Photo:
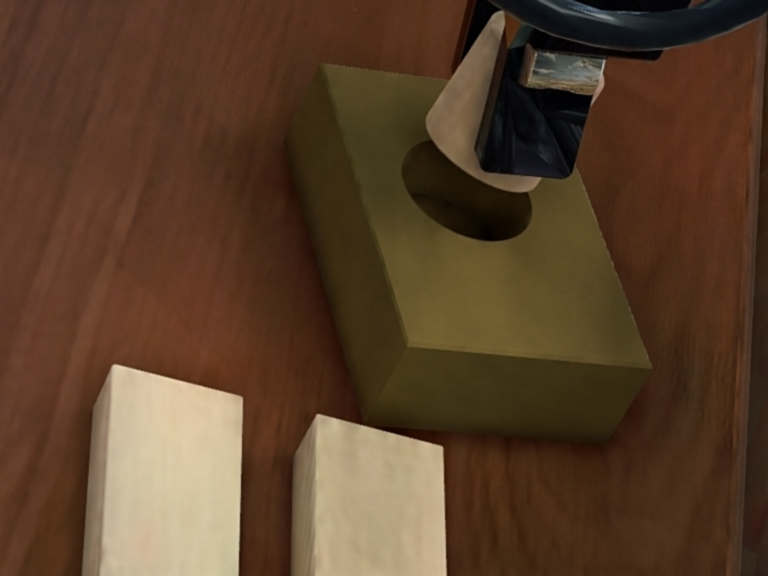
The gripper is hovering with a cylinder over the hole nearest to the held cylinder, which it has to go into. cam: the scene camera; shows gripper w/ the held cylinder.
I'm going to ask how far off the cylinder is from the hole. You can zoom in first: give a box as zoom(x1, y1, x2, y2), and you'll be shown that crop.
zoom(330, 30, 560, 260)
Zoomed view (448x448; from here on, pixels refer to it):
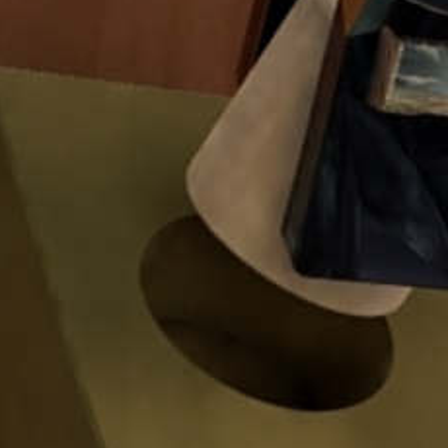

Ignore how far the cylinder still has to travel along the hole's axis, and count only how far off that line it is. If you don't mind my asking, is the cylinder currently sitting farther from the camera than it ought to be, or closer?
farther

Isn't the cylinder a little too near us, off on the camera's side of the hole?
No

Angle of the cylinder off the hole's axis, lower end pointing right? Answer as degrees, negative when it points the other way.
-5

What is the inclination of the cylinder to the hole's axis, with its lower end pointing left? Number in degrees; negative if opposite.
+5

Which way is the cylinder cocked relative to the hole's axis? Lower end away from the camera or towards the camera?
towards

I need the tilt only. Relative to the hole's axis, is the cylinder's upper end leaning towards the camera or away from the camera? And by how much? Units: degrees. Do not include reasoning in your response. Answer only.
away, 13 degrees
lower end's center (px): x=294, y=236
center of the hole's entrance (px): x=267, y=310
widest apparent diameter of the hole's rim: 276 px
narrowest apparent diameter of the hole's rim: 167 px
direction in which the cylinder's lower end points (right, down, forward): [-0.49, 0.75, 0.45]
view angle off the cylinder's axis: 66 degrees
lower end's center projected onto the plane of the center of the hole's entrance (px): x=260, y=300
